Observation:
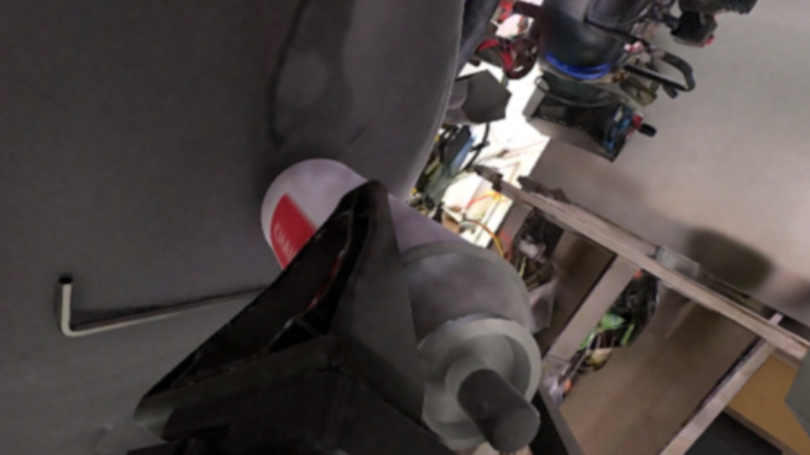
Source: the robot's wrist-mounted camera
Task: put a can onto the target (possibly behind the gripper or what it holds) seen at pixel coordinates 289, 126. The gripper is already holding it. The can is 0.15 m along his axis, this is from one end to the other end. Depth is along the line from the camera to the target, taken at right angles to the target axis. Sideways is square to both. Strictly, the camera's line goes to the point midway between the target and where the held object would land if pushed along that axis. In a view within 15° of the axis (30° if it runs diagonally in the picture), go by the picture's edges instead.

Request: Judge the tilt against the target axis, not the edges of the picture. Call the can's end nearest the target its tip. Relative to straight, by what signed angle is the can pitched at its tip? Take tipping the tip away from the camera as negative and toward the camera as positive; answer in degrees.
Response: -27°
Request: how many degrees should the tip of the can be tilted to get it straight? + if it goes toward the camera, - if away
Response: +27°
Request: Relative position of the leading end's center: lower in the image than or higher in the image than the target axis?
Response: Lower
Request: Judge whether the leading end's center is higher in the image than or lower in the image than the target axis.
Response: Lower
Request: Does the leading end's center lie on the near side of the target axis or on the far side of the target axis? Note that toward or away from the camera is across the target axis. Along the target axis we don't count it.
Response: Far side
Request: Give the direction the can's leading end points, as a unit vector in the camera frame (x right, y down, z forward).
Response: [-0.27, -0.31, 0.91]
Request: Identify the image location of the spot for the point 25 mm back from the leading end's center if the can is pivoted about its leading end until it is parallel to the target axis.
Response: (349, 242)
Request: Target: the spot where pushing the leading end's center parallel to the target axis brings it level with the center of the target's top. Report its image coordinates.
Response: (294, 194)
